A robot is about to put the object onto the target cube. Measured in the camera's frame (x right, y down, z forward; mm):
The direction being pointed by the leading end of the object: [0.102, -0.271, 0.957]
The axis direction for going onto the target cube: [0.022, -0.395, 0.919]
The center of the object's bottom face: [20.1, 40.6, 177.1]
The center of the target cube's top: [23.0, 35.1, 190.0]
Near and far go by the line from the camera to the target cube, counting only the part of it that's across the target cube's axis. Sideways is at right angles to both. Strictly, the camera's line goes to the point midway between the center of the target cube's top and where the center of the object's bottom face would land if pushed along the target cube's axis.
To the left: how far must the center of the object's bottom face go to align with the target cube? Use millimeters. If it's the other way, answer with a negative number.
-2.6

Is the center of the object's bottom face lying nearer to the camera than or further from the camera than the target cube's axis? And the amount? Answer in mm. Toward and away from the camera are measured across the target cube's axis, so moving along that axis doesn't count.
nearer, 0.5 mm

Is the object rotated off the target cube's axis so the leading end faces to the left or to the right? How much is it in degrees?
right, 3°

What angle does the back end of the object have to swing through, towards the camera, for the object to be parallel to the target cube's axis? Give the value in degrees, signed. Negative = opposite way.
-8
